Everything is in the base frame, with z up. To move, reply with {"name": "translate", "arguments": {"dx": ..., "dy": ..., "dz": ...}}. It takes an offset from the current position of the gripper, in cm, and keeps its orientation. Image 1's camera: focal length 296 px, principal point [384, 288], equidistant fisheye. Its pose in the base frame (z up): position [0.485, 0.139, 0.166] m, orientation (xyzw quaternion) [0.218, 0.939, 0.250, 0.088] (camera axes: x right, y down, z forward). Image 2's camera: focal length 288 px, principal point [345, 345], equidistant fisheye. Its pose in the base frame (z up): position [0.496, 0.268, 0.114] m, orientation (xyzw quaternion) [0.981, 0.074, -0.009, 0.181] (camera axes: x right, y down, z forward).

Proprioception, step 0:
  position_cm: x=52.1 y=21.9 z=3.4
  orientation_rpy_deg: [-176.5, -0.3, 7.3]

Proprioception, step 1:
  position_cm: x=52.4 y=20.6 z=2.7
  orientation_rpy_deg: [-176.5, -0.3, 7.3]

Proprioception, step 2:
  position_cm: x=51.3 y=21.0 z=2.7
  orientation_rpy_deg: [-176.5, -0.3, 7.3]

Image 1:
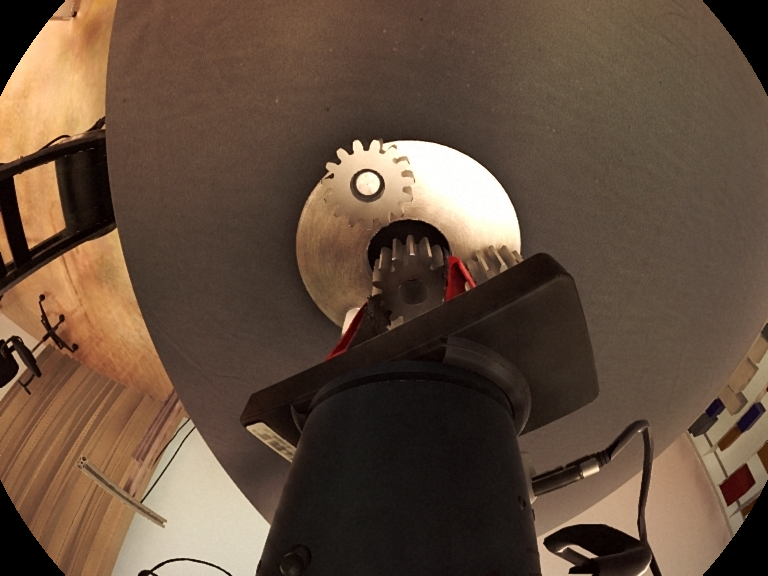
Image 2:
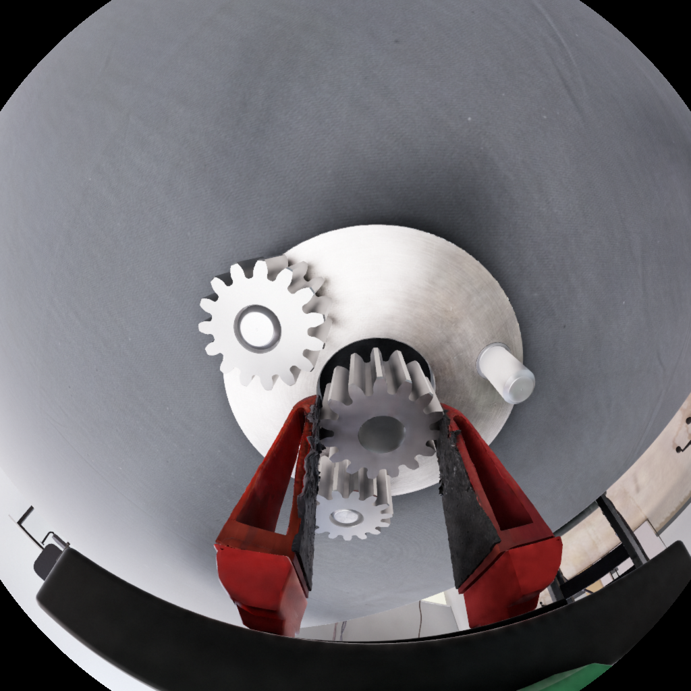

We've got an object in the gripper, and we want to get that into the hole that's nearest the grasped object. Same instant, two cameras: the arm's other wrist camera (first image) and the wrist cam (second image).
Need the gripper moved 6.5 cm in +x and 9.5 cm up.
{"name": "translate", "arguments": {"dx": 6.5, "dy": 0.0, "dz": 9.5}}

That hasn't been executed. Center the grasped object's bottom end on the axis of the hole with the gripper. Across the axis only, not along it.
{"name": "translate", "arguments": {"dx": 0.0, "dy": -0.3, "dz": 0.0}}

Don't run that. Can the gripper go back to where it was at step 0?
{"name": "translate", "arguments": {"dx": 0.8, "dy": 0.9, "dz": 0.7}}
